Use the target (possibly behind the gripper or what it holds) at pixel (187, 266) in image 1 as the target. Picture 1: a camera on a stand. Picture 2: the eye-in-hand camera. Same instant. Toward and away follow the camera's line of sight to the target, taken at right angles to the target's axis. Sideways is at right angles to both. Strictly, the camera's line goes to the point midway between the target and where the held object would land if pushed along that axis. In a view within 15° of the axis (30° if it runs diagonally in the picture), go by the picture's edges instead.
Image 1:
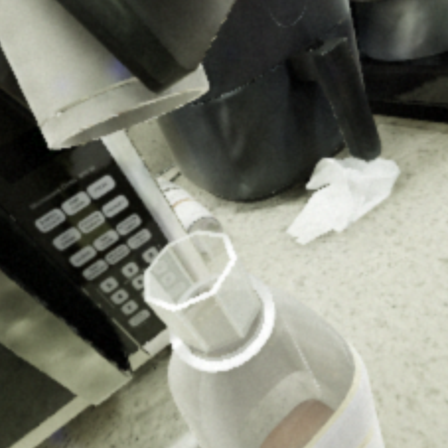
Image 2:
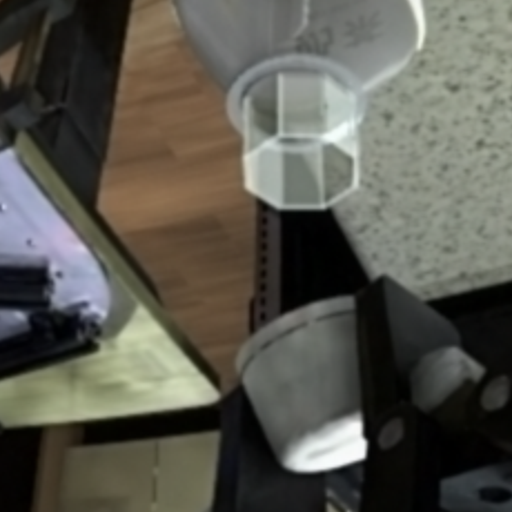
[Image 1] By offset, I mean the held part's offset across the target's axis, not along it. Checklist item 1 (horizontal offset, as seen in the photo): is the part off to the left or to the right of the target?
Right
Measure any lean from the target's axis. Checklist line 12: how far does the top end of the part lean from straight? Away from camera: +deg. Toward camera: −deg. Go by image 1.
19.2°
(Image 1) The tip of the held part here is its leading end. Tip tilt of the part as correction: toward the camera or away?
As correction, the tip should be tilted 19.2° away from the camera.
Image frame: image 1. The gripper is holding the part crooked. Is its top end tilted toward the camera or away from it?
away
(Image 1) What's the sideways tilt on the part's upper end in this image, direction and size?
Right, 7.4°
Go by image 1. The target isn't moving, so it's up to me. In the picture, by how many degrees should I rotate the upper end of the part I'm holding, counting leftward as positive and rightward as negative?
7.4°
